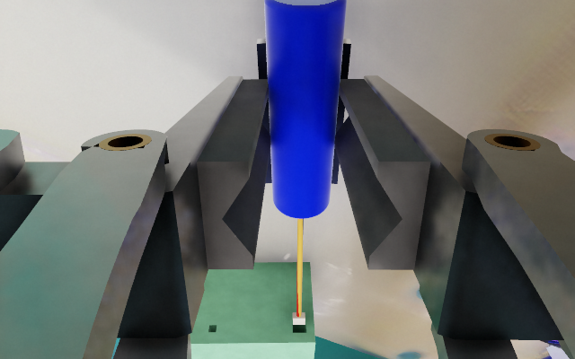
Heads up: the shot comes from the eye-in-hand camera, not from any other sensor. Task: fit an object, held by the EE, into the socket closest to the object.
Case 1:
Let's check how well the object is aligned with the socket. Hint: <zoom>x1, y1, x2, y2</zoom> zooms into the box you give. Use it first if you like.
<zoom>260, 259, 360, 359</zoom>
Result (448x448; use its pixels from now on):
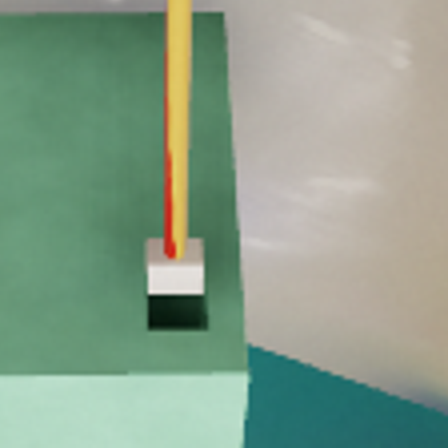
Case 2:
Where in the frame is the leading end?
(174,280)
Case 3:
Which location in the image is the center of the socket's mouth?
(177,307)
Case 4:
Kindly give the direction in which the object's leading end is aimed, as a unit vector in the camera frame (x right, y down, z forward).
[0.01, 0.75, 0.66]
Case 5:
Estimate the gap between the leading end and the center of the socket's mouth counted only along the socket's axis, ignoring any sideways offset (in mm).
1.5
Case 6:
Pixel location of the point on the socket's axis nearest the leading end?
(177,300)
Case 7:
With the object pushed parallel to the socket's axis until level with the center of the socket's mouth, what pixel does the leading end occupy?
(174,287)
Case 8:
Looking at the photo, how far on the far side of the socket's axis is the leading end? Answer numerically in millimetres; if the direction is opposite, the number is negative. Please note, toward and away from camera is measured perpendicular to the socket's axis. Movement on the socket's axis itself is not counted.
2.2
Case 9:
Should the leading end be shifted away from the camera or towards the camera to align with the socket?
towards
